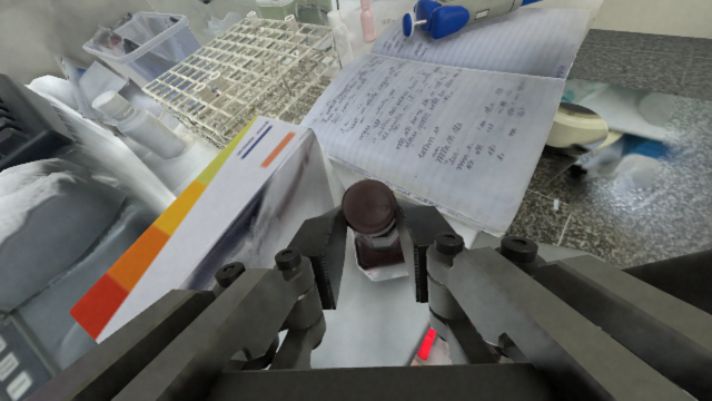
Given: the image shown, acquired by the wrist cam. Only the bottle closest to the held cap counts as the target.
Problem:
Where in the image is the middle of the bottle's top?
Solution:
(379, 221)

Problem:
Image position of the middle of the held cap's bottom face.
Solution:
(370, 211)

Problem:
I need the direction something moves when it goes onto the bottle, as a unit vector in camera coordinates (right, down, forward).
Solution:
[0.20, 0.48, 0.86]

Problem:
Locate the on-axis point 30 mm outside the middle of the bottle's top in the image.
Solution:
(371, 194)

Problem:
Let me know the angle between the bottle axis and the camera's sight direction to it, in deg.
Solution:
24°

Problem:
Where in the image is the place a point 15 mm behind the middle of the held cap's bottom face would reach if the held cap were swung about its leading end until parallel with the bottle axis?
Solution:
(366, 198)

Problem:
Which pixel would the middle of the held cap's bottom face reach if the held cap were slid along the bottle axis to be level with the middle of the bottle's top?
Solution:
(371, 214)

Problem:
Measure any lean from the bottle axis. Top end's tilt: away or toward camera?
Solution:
toward

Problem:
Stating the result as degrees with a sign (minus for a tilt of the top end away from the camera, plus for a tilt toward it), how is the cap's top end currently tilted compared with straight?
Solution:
+15°

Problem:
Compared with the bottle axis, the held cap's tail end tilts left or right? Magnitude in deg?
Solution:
0°

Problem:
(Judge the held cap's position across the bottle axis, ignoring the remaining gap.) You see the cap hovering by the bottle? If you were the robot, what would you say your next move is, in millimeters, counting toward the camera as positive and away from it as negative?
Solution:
+5 mm
